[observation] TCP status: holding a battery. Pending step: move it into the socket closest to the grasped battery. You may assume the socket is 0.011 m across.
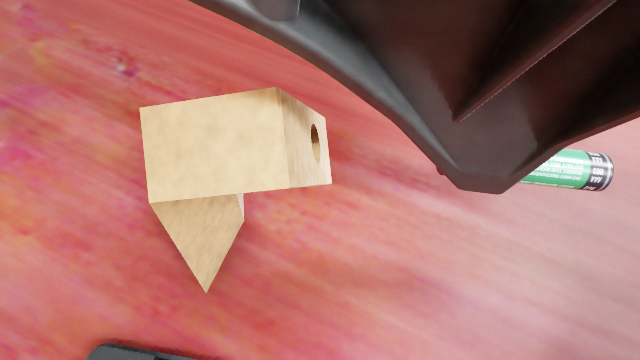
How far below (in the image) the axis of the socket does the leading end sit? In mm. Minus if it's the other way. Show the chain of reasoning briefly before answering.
Leading end at (437, 154), socket at (315, 143)
Gap along the axis ≈ 31.2 mm
Pushed straight in, it lands at (317, 168)
Its miss has a component of 24.6 px toward the bottom of the picture
Scale that way ≈ 3.73 px/mm
Offset = 24.6 / 3.73 = 6.6 mm
So: 6.6

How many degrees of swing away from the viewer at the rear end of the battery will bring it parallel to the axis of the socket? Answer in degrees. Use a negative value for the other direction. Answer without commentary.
-16

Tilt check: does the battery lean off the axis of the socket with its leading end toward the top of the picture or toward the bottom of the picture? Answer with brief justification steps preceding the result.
Leading end at (437, 154)
30 mm back along its center line: (549, 166)
If it were straight, that would be at (564, 140)
The difference has a component of 26.5 px toward the bottom of the picture
At about 3.99 px/mm, that's 26.5 / 3.99 = 6.6 mm
Its rear end leans asin(6.6 / 30) = 13° that way, so its leading end points toward the top of the picture
So: up

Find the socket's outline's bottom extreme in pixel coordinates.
(318, 164)

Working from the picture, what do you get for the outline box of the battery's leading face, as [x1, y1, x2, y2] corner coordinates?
[430, 135, 444, 173]

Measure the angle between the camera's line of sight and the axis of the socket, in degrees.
78

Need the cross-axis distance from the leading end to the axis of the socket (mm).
6.7
